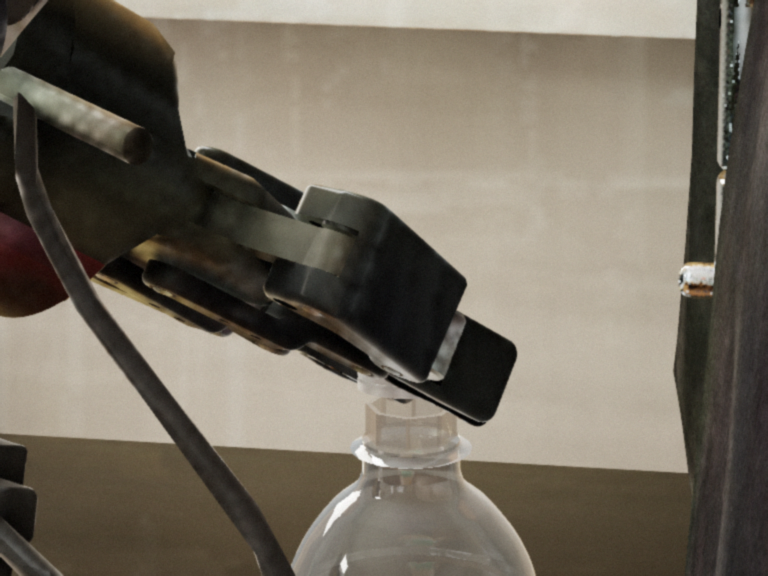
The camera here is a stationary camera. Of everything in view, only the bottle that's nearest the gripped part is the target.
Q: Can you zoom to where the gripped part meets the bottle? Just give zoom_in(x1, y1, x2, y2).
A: zoom_in(310, 300, 490, 480)
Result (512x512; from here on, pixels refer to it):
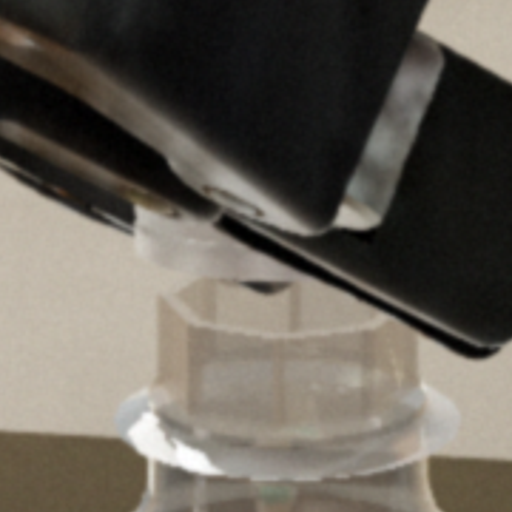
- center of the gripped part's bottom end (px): (295, 248)
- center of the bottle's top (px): (287, 295)
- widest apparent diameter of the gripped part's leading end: 320 px
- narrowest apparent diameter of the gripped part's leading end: 67 px
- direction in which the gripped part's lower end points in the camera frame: [0.02, 0.98, 0.17]
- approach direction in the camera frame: [0.00, 0.96, 0.29]
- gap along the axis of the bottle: 0.0062 m
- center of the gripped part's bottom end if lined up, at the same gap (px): (286, 230)
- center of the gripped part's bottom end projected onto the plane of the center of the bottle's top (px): (296, 313)
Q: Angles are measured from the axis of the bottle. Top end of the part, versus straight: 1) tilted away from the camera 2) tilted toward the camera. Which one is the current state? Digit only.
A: 1
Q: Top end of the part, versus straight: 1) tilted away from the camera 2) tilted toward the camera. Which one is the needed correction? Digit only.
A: 2
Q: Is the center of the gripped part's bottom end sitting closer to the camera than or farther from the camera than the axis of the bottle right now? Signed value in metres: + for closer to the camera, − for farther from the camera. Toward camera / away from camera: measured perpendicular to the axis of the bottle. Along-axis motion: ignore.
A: +0.0049
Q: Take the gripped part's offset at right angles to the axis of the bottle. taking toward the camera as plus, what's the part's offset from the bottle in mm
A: +4.9 mm
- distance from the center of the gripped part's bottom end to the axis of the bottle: 0.0050 m
